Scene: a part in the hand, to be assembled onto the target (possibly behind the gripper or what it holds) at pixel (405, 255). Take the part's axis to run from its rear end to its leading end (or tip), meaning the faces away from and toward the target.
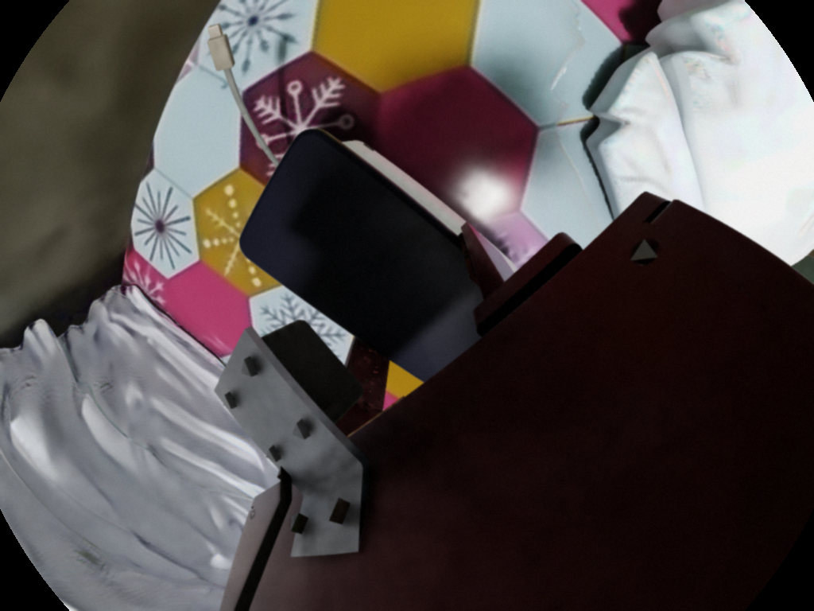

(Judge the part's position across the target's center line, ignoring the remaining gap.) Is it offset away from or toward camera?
Toward
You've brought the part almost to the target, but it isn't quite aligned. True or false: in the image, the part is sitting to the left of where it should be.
True
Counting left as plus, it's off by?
1.2 mm
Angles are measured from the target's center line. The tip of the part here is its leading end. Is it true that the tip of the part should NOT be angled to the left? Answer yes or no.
yes
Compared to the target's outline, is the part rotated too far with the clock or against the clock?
with
